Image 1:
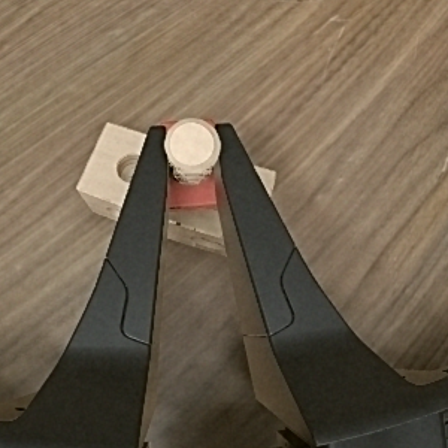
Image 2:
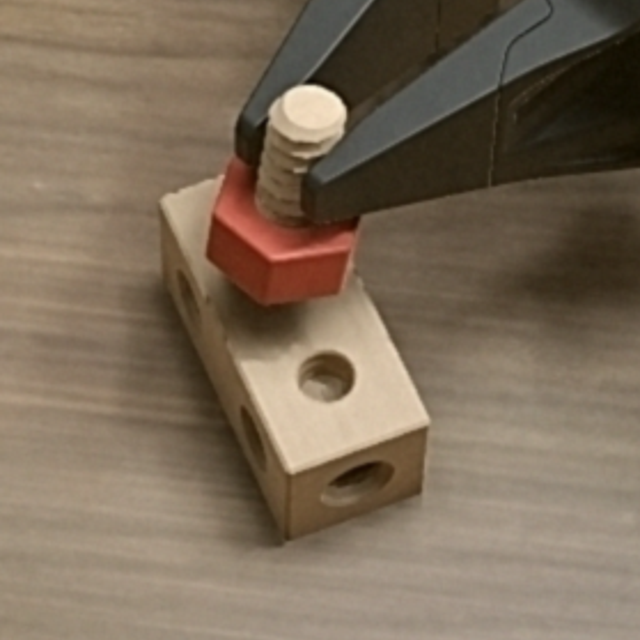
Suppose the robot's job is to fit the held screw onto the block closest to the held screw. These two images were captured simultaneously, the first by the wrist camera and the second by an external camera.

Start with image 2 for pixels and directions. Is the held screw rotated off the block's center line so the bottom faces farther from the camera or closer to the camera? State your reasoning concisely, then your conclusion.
If it were straight, the held screw would be seen about 31° from end-on
It's seen about 41° from end-on
Its back end leans 41 - 31 = 10° farther from the camera, so its bottom points closer to the camera
So: closer
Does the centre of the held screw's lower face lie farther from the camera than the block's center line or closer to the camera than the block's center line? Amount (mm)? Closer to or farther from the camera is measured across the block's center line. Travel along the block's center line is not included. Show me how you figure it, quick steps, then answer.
Image 2: bottom at (281, 248), block at (292, 306)
Image 1: bottom at (188, 170), block at (176, 182)
Let g be the gap along the axis, d the offset away from image 2's camera, and s the offset to the right in image 2
s ≈ -1.9 mm
In image 2 it looks 9.8 mm out along the axis: 0.51 g + 0.86 d = 9.8
In image 1 it looks 2.9 mm out along the axis: 0.34 g - 0.71 d - 0.62 s = 2.9
Solving: g = 12.9 mm, d = 3.7 mm
So: farther, 3.7 mm
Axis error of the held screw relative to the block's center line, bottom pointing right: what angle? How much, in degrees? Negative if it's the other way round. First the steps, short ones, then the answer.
Bottom at (281, 248)
30 mm back along its center line: (304, 128)
If it were straight, that would be at (283, 151)
The difference has a component of 21.5 px right
At about 6.15 px/mm, that's 21.5 / 6.15 = 3.5 mm
Its back end leans asin(3.5 / 30) = 7° that way, so its bottom points left
So: -7
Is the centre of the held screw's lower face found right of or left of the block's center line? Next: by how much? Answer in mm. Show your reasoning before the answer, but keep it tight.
Bottom at (281, 248), block at (292, 306)
Gap along the axis ≈ 12.8 mm
Pushed straight on, it lands at (281, 287)
Its miss has a component of 11.3 px left
Scale that way ≈ 5.8 px/mm
Offset = 11.3 / 5.8 = 1.9 mm
So: left, 1.9 mm
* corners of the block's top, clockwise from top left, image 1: (106, 119), (278, 170), (257, 248), (74, 188)
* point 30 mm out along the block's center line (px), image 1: (171, 142)
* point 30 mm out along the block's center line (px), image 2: (293, 213)
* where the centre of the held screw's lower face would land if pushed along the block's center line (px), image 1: (189, 185)
